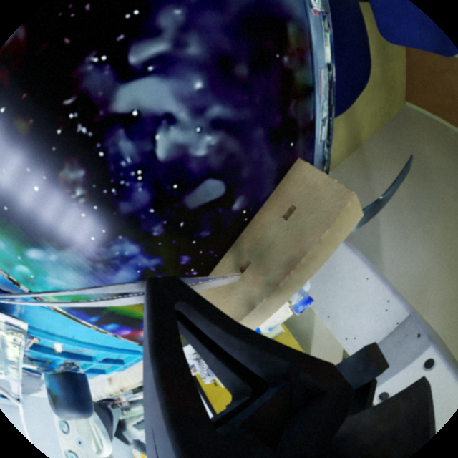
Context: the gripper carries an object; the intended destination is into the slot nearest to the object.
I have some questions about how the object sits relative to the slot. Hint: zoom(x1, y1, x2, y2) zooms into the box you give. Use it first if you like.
zoom(180, 230, 280, 330)
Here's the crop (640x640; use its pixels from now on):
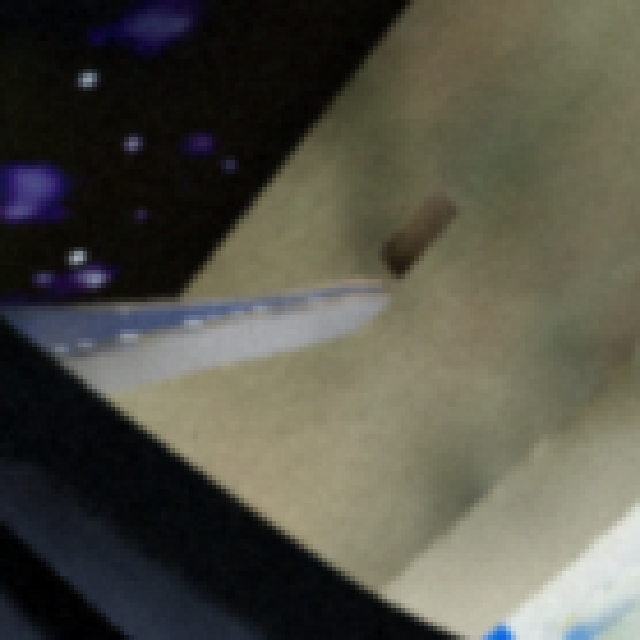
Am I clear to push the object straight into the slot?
Not yet. Tilt the object's tail end 9 deg toward the top of the picture, pivoting on its leading end. Turn it 8 deg anticlockwise, as seen from its tail end. Shift the object 0.0072 m toward the top of the picture and 0.0031 m nearer to the camera. Then guide it straight in.
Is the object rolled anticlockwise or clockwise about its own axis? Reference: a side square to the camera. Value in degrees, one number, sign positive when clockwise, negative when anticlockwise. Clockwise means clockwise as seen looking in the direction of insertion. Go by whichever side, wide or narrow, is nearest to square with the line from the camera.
-25
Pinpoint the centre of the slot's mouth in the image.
(418, 233)
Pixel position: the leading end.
(368, 305)
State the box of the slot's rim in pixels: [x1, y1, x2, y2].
[378, 183, 459, 282]
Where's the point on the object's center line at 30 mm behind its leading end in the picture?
(119, 349)
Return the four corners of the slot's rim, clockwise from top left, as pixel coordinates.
(438, 183), (459, 212), (398, 282), (378, 254)
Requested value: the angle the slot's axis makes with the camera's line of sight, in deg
38 deg
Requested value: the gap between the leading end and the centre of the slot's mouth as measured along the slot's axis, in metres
0.0025 m
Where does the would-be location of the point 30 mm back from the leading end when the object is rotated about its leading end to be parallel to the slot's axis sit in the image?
(116, 288)
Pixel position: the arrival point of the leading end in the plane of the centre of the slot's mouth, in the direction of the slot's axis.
(385, 306)
